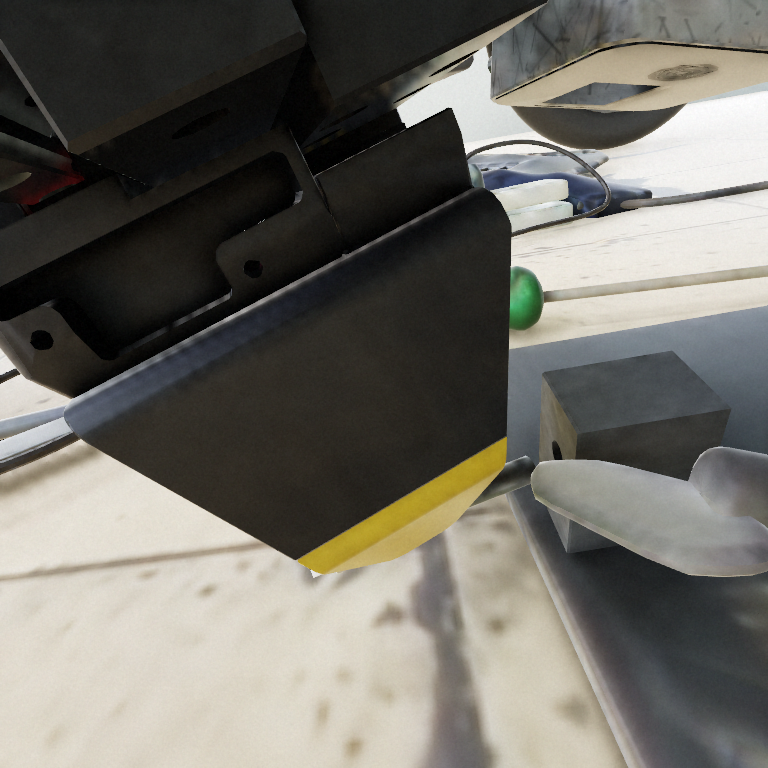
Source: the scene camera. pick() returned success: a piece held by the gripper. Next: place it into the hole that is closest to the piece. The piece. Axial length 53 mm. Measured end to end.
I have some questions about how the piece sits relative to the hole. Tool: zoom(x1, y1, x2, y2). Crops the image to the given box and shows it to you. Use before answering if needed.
zoom(470, 410, 590, 530)
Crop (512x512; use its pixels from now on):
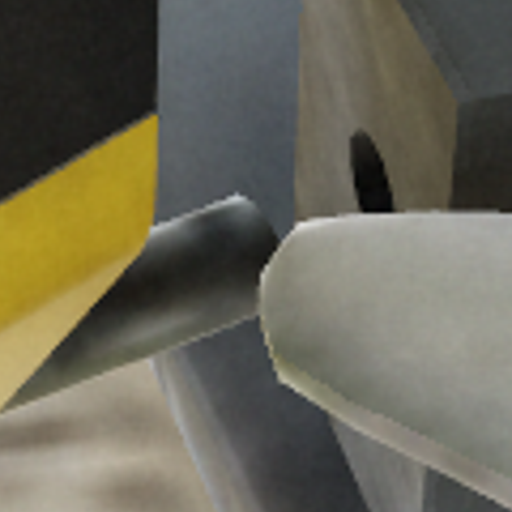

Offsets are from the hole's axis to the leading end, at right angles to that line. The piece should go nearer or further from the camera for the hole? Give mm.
Nearer, 1.7 mm.

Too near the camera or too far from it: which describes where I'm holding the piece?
Too far from it.

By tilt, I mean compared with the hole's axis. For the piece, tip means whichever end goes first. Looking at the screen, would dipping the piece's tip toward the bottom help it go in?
Yes

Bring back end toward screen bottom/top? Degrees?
Toward screen top, 11.0°

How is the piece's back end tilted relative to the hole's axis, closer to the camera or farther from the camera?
closer

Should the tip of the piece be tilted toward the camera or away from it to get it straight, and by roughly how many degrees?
Toward the camera, 9.1°

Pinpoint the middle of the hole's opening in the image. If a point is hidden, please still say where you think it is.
[372, 191]

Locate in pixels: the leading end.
[260, 249]

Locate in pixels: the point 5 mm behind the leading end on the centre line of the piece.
[176, 282]

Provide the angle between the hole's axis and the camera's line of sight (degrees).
74.3°

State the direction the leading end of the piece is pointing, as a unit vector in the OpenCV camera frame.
[0.93, -0.32, 0.17]

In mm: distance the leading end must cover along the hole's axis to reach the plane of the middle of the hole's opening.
6.0 mm

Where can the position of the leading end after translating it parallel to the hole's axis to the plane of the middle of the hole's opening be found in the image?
[372, 231]

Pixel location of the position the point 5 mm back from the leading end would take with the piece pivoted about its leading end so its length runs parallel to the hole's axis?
[167, 265]
